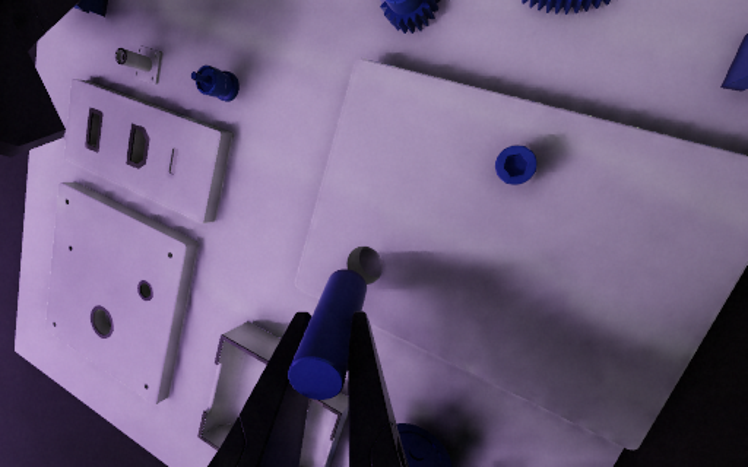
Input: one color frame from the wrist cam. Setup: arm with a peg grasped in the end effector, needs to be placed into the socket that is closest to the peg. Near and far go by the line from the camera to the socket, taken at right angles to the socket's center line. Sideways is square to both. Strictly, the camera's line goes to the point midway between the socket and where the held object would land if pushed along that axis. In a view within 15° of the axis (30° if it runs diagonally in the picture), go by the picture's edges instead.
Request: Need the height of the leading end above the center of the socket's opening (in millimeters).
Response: 16 mm
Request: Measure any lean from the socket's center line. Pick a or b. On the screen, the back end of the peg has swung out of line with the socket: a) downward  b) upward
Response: a
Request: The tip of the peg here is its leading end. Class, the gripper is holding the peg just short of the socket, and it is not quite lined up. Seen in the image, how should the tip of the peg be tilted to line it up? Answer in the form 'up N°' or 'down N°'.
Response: down 21°
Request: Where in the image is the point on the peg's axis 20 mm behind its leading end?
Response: [336, 316]
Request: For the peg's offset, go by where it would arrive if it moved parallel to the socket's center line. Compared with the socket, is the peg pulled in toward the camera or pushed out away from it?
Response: Pushed out
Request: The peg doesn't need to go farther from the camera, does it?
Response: No, it doesn't.
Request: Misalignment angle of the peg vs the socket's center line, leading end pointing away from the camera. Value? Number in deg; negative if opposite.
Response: +3
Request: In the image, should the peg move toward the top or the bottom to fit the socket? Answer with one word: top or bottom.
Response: top
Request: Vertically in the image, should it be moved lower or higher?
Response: Higher
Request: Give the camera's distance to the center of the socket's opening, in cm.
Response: 16.3 cm
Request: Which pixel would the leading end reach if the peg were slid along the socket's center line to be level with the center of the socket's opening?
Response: [362, 276]
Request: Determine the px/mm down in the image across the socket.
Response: 2.3
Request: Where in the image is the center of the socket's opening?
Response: [364, 265]
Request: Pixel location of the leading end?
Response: [347, 286]
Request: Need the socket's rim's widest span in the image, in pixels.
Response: 39 px
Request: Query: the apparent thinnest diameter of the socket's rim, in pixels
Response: 35 px
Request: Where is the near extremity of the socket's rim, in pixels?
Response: [380, 256]
